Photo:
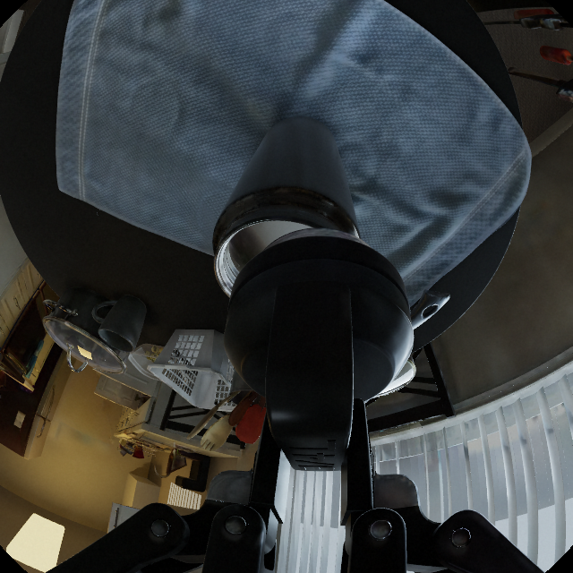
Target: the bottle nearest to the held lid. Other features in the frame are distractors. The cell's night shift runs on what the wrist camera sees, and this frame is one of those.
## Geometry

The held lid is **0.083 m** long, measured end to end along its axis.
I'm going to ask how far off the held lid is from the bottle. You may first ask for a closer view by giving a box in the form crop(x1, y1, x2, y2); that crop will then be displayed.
crop(140, 223, 490, 573)
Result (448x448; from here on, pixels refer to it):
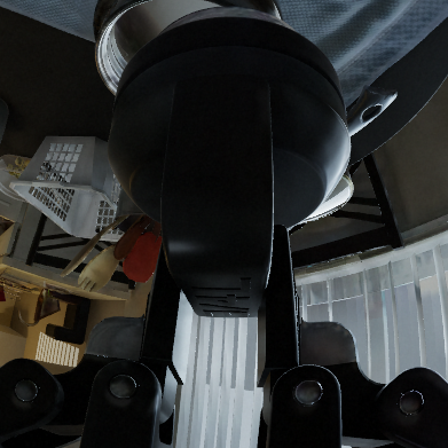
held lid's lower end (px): (228, 83)
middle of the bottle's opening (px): (183, 71)
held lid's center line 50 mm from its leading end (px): (227, 194)
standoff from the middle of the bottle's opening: 6.0 mm
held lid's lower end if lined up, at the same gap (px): (181, 82)
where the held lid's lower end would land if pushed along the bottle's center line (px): (228, 72)
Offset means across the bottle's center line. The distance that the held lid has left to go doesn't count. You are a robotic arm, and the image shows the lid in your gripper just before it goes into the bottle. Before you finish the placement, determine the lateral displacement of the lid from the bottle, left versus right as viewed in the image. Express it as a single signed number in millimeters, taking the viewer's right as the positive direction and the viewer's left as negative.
+18.4 mm
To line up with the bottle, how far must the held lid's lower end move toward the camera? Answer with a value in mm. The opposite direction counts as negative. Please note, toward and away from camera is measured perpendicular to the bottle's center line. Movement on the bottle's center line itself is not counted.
-0.7
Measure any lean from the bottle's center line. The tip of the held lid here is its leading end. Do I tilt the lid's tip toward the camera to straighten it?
Yes.
